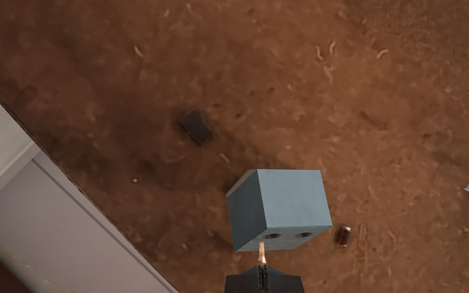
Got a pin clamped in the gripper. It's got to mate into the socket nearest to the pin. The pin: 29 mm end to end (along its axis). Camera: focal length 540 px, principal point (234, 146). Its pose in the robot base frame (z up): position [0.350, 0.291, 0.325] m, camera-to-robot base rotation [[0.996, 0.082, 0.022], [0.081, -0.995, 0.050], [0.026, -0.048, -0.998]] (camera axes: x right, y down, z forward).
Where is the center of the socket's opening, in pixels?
(271, 236)
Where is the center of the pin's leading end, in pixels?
(262, 242)
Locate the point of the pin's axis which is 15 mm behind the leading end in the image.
(261, 276)
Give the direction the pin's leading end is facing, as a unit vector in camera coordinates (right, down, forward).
[0.02, -0.91, 0.41]
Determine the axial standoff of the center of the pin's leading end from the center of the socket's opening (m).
0.003 m
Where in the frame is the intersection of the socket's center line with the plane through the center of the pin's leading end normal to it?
(272, 242)
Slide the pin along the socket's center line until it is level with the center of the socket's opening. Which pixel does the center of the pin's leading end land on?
(261, 236)
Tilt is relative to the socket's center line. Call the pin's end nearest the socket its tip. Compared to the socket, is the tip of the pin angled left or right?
Right.
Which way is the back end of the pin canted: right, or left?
It's canted left.
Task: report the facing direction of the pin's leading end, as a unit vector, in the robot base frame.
[-0.04, 0.93, -0.37]
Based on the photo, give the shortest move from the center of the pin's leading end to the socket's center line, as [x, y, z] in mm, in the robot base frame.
[4.9, 0.1, -2.5]
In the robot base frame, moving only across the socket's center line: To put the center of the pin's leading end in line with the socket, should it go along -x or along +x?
+x
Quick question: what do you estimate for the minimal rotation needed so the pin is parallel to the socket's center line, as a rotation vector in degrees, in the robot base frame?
[0, 3, 9]
